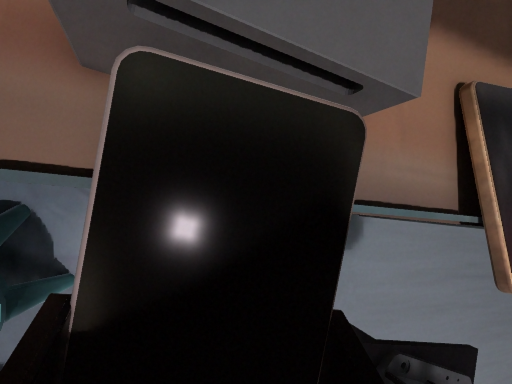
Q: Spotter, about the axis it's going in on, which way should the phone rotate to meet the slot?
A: Clockwise

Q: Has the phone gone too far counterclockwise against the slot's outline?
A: Yes

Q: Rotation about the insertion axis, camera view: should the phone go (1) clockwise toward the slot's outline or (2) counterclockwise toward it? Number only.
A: 1

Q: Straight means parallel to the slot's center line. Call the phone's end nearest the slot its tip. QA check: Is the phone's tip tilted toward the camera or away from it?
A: The tip is tilted 5° toward the camera.

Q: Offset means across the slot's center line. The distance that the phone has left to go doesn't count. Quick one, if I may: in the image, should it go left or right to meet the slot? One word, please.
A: left

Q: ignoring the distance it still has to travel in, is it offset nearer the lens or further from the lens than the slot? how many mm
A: nearer the lens, 4 mm
